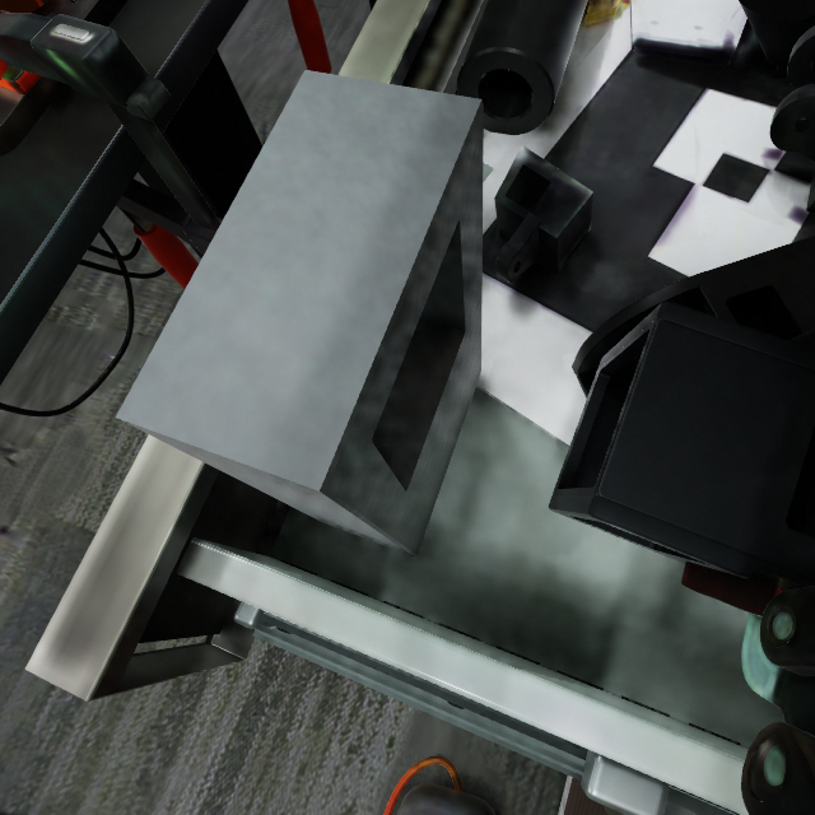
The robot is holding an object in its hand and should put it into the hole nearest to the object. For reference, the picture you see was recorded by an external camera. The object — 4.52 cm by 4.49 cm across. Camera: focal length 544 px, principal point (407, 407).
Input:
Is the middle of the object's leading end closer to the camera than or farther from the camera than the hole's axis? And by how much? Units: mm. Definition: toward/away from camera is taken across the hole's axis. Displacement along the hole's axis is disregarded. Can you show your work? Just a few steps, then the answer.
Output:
Leading end at (596, 419), hole at (429, 372)
Gap along the axis ≈ 38.2 mm
Pushed straight in, it lands at (439, 374)
Its miss has a component of 10.1 px farther from the camera
Scale that way ≈ 0.83 px/mm
Offset = 10.1 / 0.83 = 12.2 mm
=> 12.2 mm farther
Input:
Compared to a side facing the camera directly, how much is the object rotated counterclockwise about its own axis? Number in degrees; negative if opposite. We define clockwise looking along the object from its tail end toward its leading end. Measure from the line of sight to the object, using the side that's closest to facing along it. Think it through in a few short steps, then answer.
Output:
Across its leading end, its midline runs from (563, 511) to (627, 331)
Square to the camera, that would run from (559, 508) to (633, 327)
So it's rolled about 12° clockwise
=> -12
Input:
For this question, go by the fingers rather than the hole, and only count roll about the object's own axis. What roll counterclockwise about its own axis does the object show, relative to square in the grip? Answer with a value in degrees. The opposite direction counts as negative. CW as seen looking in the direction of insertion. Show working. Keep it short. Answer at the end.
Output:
Across its leading end, its midline runs from (563, 511) to (627, 331)
Square in the fingers, that would run from (563, 511) to (627, 332)
So it's rolled about 1° counterclockwise
=> 1
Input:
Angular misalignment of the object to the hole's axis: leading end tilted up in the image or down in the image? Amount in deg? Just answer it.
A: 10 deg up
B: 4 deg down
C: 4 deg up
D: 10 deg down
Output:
C
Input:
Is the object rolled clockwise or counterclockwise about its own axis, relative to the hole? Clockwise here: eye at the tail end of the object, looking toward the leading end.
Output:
Counterclockwise
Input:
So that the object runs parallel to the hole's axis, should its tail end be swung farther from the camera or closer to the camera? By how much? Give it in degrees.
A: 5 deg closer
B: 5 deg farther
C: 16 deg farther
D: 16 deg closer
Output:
A
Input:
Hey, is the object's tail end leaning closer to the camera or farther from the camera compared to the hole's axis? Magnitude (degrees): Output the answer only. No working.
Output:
5 deg farther
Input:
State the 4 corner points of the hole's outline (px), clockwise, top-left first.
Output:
(459, 217), (465, 331), (406, 492), (371, 440)
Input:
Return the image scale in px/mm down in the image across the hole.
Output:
4.5
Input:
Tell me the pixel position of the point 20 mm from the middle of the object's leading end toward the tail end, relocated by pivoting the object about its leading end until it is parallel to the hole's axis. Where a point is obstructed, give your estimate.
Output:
(687, 446)
